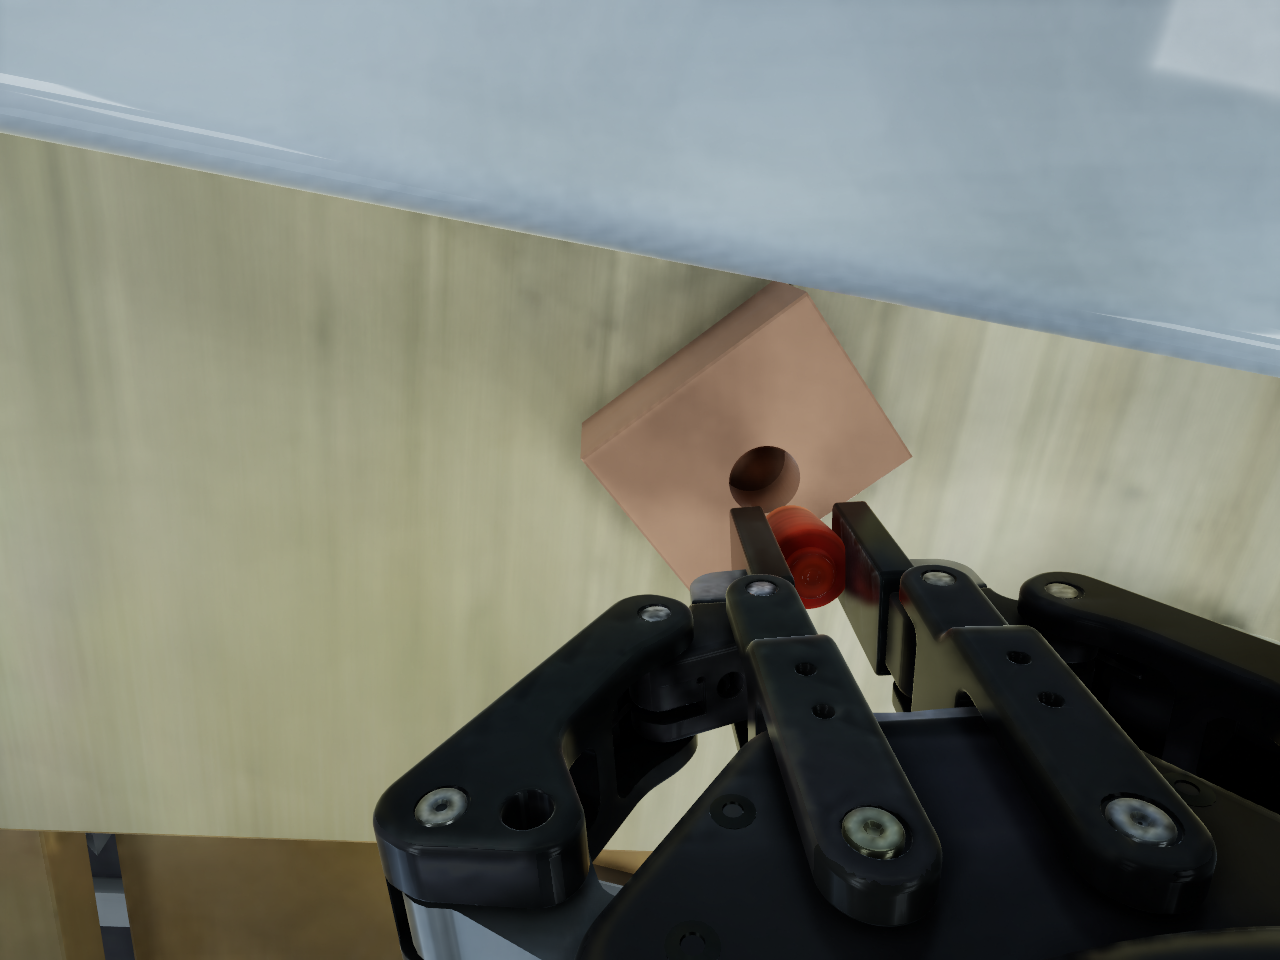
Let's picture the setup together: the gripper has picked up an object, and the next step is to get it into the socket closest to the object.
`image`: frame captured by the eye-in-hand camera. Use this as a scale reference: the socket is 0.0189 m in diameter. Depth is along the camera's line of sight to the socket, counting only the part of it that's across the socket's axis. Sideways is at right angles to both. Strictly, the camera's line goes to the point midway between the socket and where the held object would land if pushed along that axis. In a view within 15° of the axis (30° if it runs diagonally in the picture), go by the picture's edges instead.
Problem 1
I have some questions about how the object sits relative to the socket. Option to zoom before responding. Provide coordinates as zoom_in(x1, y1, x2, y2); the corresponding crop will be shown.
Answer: zoom_in(670, 430, 910, 670)
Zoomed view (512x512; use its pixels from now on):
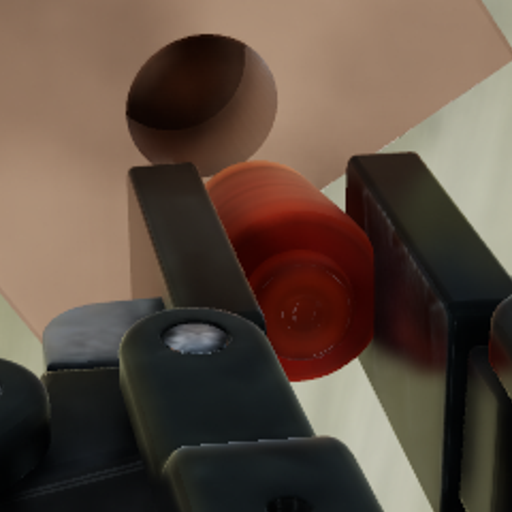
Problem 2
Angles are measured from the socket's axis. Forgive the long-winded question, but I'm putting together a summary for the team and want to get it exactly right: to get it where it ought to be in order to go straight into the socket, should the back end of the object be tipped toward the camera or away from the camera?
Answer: Away
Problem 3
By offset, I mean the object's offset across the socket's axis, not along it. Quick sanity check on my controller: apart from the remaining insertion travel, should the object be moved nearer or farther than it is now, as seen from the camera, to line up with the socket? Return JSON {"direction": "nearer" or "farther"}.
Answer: {"direction": "nearer"}
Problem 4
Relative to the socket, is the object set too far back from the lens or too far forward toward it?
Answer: Too far back from the lens, 8.2 mm.
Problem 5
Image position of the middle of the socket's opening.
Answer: [202, 107]
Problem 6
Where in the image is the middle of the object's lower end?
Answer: [255, 224]
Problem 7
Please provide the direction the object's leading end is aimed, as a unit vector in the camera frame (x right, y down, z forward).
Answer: [0.02, -0.24, 0.97]
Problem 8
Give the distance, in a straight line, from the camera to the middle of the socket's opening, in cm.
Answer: 20.2 cm
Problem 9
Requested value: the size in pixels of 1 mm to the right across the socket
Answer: 8.2
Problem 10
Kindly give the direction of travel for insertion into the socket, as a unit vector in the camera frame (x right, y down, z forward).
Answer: [-0.06, -0.34, 0.94]
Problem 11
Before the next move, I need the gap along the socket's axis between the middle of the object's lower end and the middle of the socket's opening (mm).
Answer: 18.0 mm
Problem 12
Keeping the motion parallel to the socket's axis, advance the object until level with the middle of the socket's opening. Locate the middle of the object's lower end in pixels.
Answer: [220, 166]
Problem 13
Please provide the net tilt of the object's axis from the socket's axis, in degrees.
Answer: 8°
